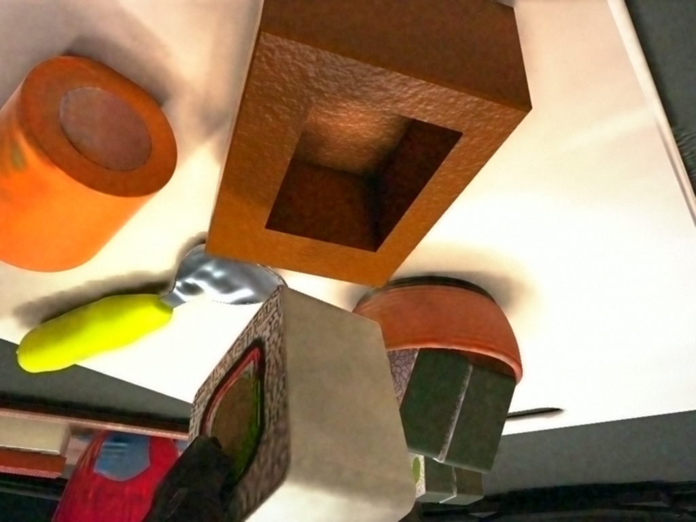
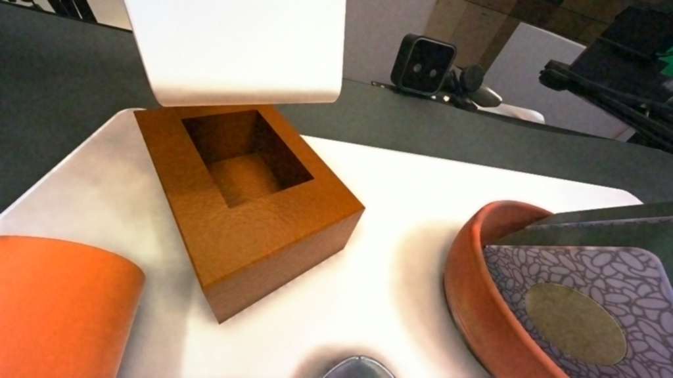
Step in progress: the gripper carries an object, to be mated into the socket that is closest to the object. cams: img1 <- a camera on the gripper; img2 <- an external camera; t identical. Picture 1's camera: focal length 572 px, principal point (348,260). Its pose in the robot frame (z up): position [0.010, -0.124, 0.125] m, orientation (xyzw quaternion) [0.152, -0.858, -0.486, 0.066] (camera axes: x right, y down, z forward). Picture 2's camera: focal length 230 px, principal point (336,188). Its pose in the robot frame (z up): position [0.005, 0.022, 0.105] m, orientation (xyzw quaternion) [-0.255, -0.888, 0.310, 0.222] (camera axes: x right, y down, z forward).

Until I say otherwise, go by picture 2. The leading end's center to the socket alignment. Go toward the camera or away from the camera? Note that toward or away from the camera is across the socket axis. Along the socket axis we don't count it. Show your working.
Picture 2: leading end at (246,89), socket at (245,148)
Picture 1: leading end at (282,357), socket at (352,186)
Let g be the gap along the axis, d the offset away from picture 2's camera, and s the offset to the right in picture 2
s ≈ 0.8 mm
In picture 2 it looks 10.6 mm out along the axis: 0.78 g + 0.63 d = 10.6
In picture 1 it looks 34.1 mm out along the axis: 0.78 g - 0.48 d + 0.4 s = 34.1
Solving: g = 30.5 mm, d = -20.9 mm
Final answer: away

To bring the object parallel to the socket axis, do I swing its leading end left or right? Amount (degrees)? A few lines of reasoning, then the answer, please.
Leading end at (246,89)
10 mm back along its center line: (237,23)
If it were straight, that would be at (244,26)
The difference has a component of 6.4 px left
At about 6.97 px/mm, that's 6.4 / 6.97 = 0.9 mm
Its tail end leans asin(0.9 / 10) = 5° that way, so its leading end points right
Final answer: 5 deg left

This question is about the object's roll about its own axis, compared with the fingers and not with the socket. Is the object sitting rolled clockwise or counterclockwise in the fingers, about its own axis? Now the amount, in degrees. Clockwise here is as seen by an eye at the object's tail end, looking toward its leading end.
1 deg clockwise

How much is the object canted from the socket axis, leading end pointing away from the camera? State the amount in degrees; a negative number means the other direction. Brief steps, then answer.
If it were straight, the object would be seen about 64° from end-on
It's seen about 84° from end-on
Its tail end leans 84 - 64 = 20° away from the camera, so its leading end points toward the camera
Final answer: -20

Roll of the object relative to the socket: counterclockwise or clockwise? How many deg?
16 deg clockwise
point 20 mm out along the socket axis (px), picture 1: (348,272)
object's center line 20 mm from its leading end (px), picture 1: (285,447)
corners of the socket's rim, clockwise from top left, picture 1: (317,91), (464,133), (375,252), (263,228)
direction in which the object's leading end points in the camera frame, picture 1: [-0.12, -0.64, 0.76]
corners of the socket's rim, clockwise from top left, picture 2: (180,119), (256,109), (314,178), (228,209)
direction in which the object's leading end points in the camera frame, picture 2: [-0.04, 0.87, 0.49]
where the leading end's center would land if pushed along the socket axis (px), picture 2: (251,195)
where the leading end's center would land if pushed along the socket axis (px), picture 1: (294,230)

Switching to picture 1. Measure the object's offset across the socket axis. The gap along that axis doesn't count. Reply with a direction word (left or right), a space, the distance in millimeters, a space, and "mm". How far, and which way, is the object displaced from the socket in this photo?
left 11.5 mm
